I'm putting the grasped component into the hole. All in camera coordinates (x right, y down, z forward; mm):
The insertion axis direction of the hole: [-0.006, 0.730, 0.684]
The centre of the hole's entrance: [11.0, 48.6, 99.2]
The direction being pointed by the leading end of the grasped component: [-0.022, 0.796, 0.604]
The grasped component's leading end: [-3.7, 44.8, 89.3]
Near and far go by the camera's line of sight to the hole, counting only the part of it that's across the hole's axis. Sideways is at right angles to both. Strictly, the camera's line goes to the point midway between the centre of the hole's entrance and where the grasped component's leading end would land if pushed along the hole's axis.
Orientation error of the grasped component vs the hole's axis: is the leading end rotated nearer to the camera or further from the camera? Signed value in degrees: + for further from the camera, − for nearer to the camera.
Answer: -6.0
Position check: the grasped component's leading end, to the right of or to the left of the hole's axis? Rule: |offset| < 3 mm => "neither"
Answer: left
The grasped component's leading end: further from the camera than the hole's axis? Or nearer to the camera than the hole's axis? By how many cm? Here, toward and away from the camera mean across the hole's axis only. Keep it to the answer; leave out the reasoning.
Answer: nearer, 0.62 cm
